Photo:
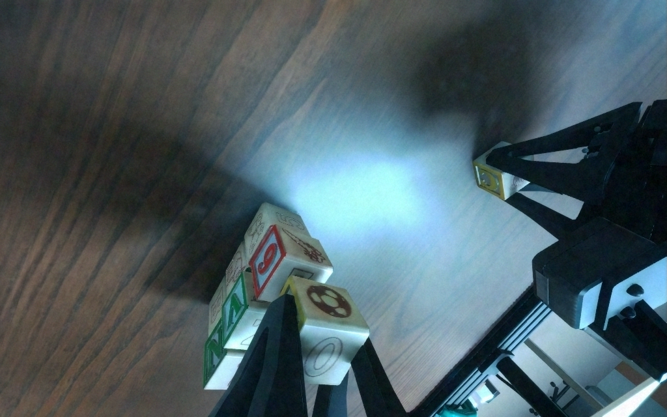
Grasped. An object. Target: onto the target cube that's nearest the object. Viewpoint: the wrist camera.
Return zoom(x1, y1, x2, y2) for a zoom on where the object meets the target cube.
zoom(180, 217, 380, 417)
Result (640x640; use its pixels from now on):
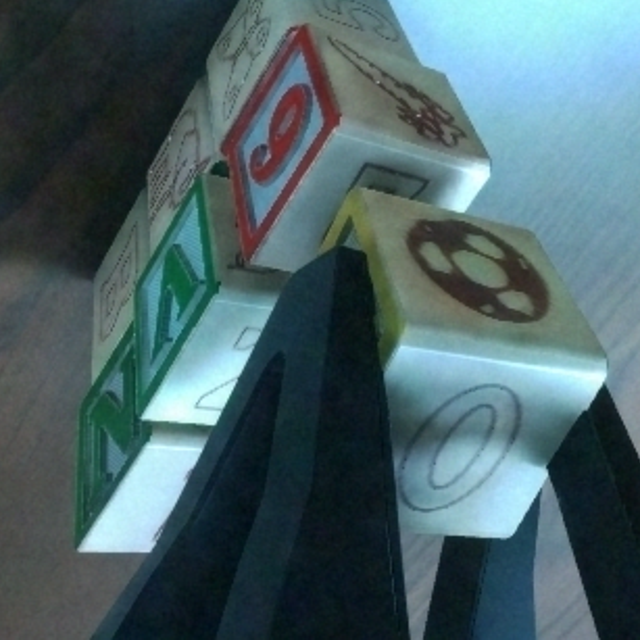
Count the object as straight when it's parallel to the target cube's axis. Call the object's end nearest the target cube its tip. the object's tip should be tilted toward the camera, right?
yes
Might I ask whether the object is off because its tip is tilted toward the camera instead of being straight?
No
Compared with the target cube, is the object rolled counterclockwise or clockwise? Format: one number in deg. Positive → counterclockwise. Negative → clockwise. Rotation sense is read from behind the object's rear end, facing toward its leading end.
4
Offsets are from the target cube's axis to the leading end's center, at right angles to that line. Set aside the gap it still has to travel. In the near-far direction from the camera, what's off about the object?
It's too far from the camera.
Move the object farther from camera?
No
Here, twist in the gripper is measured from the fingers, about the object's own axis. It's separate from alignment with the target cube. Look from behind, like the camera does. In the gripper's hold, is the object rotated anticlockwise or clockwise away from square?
It's rotated anticlockwise by 4 degrees.
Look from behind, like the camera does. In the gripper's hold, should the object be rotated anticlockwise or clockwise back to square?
It should be rotated clockwise by 4 degrees.
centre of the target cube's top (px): (374, 217)
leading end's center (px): (402, 285)
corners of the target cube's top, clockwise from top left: (337, 121), (496, 170), (406, 299), (244, 267)
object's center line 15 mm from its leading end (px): (428, 358)
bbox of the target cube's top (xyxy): [244, 121, 496, 299]
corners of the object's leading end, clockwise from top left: (353, 180), (529, 224), (444, 377), (267, 350)
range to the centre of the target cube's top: 14.8 cm
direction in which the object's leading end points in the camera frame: [-0.33, -0.35, 0.88]
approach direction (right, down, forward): [-0.35, -0.46, 0.82]
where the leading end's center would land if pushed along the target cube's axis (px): (383, 233)
